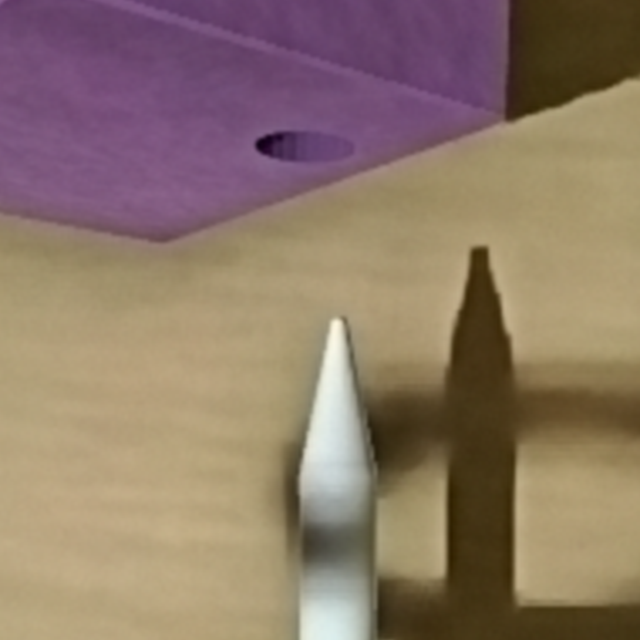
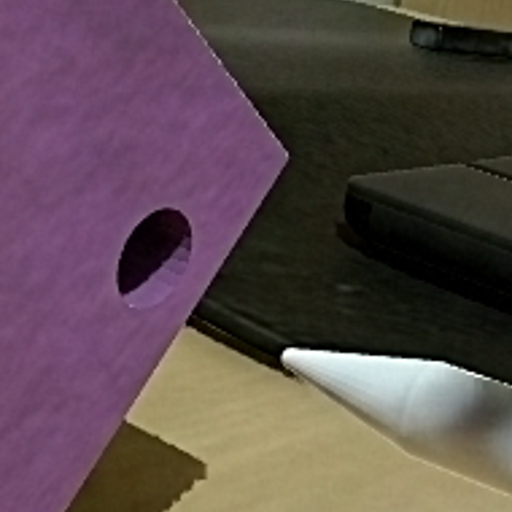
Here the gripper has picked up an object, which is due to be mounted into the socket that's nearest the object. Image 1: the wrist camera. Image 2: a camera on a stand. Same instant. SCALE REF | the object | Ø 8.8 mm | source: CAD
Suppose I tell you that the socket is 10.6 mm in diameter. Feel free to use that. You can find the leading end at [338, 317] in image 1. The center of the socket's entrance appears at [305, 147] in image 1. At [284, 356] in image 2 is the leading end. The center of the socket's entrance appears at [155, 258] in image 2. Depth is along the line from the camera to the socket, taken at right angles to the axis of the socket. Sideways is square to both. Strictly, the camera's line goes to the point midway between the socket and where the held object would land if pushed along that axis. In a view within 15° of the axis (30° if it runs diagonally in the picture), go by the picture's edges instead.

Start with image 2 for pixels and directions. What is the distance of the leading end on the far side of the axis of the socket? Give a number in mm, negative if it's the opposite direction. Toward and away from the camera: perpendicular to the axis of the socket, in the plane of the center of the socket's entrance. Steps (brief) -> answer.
Image 2: leading end at [284, 356], socket at [155, 258]
Image 1: leading end at [338, 317], socket at [305, 147]
Let g be the gap along the axis, d the offset away from image 2's camera, and s the offset downward in image 2
s ≈ 3.6 mm
In image 2 it looks 15.6 mm out along the axis: 0.77 g + 0.63 d - 0.01 s = 15.6
In image 1 it looks 3.8 mm across the axis (right is positive): 0.93 d - 0.38 s = 3.8
Solving: g = 15.8 mm, d = 5.6 mm
So: 5.6

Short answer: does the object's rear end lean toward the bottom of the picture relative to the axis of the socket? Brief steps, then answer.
Leading end at [284, 356]
20 mm back along its center line: [456, 420]
If it were straight, that would be at [453, 433]
The difference has a component of 13.5 px toward the top of the picture
At about 11.46 px/mm, that's 13.5 / 11.46 = 1.2 mm
Its rear end leans asin(1.2 / 20) = 3° that way, so its leading end points toward the bottom of the picture
So: No

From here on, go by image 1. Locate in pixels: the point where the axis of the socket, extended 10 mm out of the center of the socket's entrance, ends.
[305, 250]

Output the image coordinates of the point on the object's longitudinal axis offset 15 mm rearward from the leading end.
[338, 455]

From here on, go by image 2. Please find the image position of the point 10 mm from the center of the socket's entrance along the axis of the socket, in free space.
[227, 289]

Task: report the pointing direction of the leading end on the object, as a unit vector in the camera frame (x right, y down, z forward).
[-0.83, -0.14, 0.54]

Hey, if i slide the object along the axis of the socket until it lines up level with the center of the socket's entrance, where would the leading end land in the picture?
[171, 304]

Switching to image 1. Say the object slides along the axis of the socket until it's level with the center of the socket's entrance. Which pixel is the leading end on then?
[340, 164]

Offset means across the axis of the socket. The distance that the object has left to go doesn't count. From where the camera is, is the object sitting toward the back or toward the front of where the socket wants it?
back

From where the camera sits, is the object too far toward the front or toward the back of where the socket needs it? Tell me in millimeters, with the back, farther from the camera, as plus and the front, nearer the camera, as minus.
+5.4 mm
